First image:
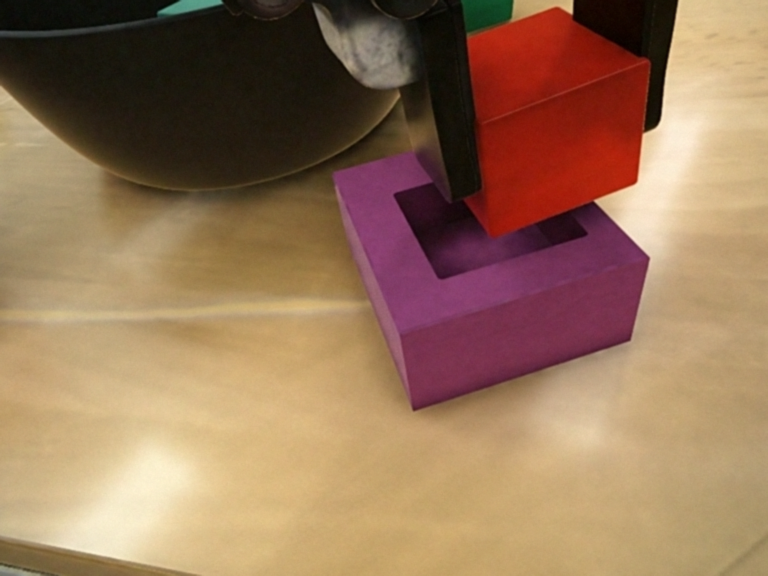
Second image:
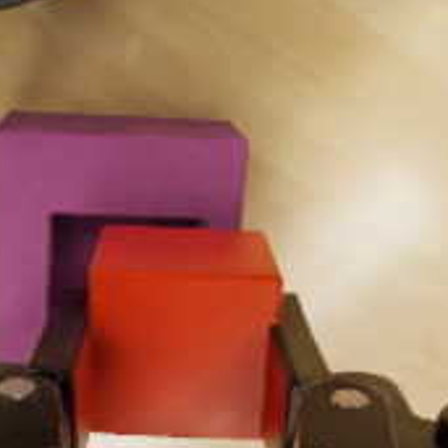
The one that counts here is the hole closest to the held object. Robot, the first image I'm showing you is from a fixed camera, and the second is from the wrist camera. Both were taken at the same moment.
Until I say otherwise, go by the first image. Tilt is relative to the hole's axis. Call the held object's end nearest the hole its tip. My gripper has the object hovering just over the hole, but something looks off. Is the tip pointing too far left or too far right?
Too far right.
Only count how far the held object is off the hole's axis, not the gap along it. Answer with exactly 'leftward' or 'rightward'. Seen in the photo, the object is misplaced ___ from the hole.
rightward
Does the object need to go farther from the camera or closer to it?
Closer to the camera, by 5 mm.
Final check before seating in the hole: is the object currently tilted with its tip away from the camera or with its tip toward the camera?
It is tilted with its tip 2° away from the camera.
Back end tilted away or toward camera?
toward
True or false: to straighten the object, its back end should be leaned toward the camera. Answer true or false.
false
